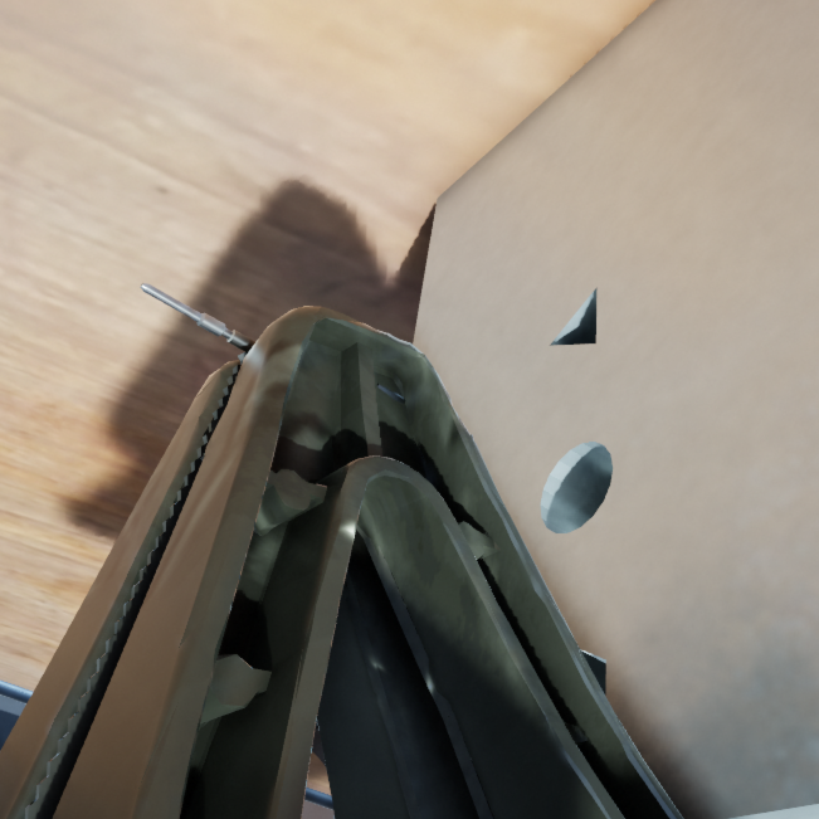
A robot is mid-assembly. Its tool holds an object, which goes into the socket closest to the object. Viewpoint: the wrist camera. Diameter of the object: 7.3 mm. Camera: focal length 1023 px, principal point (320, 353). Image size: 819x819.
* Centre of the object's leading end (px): (385, 423)
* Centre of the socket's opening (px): (575, 487)
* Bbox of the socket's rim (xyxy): [540, 441, 613, 533]
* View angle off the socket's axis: 55°
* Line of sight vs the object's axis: 60°
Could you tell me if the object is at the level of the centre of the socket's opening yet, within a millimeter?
No
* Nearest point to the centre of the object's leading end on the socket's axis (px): (387, 378)
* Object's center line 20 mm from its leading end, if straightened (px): (173, 305)
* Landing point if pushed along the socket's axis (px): (582, 533)
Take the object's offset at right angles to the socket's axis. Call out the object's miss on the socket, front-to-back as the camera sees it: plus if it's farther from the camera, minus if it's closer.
-4 mm
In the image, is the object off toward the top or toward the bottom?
Bottom
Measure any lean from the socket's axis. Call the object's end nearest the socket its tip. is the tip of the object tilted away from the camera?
yes
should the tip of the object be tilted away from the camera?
no
